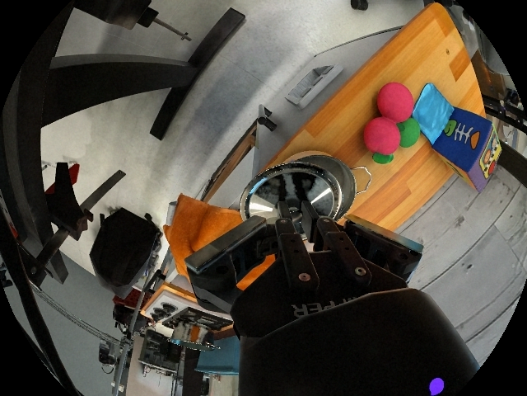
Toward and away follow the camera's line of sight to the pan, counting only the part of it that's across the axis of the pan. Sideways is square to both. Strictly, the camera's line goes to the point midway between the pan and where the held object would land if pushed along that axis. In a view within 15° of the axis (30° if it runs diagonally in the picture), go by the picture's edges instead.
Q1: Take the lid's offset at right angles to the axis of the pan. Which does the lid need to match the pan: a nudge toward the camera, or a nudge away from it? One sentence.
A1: It needs a nudge away from the camera.

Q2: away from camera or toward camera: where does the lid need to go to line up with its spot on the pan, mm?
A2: away from camera, 13.7 mm

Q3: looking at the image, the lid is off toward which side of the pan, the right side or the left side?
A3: the left side

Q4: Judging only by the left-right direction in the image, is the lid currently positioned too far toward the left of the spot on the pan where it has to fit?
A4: Yes

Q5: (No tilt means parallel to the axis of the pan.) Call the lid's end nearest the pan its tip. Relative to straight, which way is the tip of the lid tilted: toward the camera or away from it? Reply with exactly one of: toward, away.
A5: toward

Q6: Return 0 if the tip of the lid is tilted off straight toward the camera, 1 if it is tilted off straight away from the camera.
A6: 0
